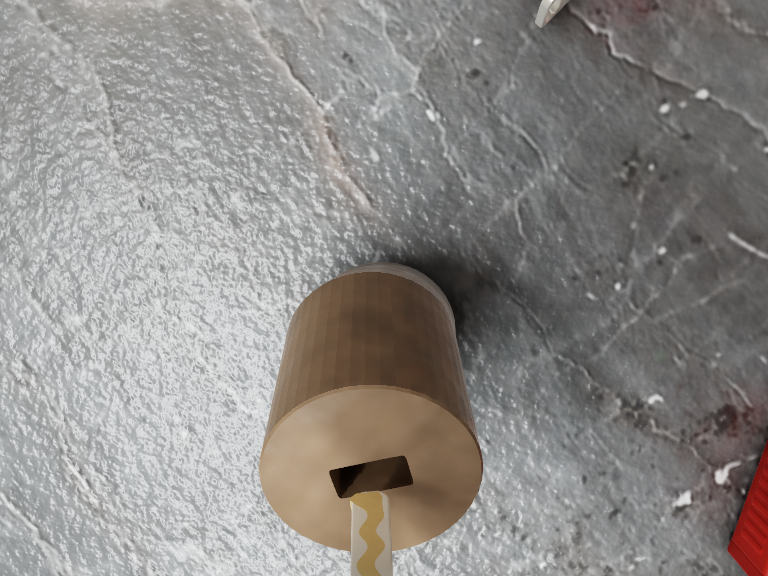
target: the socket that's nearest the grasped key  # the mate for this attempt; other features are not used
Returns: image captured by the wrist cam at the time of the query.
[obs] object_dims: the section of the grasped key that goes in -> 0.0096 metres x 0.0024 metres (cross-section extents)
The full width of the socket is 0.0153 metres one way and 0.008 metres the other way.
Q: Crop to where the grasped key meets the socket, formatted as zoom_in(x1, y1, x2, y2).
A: zoom_in(300, 416, 460, 576)
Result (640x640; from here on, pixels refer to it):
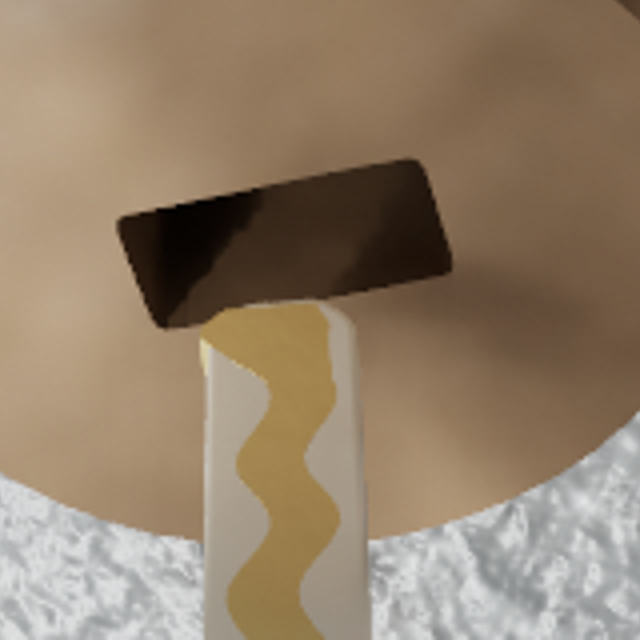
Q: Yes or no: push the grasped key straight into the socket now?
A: No. Twist the grasped key 10 degrees counterclockwise, as seen from its tail end. Then guide it straight in.
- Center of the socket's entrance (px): (285, 245)
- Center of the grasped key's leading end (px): (277, 316)
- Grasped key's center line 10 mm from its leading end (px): (280, 489)
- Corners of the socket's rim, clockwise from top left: (110, 216), (420, 154), (457, 274), (156, 333)
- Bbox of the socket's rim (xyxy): [110, 154, 457, 333]
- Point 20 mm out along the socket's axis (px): (286, 598)
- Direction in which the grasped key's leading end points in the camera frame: [-0.03, -0.47, 0.88]
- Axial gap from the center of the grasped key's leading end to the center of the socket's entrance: 5 mm
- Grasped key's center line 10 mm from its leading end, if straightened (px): (277, 490)
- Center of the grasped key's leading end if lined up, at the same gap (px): (286, 316)
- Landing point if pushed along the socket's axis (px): (277, 245)
